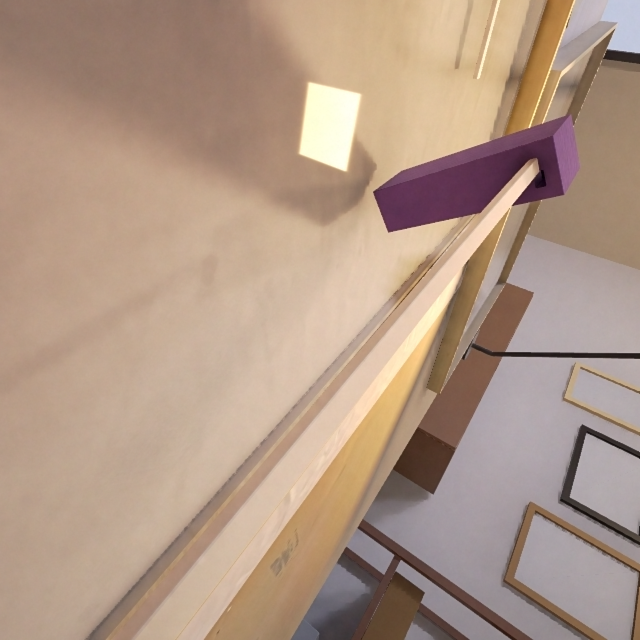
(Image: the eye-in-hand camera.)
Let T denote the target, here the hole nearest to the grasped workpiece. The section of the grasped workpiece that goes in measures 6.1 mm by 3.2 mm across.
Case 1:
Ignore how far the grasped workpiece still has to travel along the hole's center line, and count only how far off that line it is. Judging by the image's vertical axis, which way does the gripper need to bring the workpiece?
Down

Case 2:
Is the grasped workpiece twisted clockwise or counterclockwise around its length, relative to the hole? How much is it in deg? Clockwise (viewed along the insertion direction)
1° clockwise

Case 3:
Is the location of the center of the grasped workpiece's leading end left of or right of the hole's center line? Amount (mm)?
3.7 mm left

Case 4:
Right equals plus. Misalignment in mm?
-3.7 mm

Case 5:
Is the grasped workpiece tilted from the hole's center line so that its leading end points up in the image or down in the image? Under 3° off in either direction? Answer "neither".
neither

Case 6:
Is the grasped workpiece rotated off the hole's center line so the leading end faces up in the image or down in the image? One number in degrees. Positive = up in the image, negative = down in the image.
-1
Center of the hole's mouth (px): [539, 179]
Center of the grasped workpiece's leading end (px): [534, 165]
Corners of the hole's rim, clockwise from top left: [532, 172], [543, 169], [546, 186], [535, 188]
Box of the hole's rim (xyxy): [532, 169, 546, 188]
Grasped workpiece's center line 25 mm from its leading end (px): [517, 186]
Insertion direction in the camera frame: [0.58, -0.56, 0.60]
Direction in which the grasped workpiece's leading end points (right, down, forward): [0.58, -0.55, 0.61]
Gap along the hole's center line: 1.4 mm
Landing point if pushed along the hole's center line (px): [534, 164]
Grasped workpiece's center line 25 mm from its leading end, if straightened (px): [517, 187]
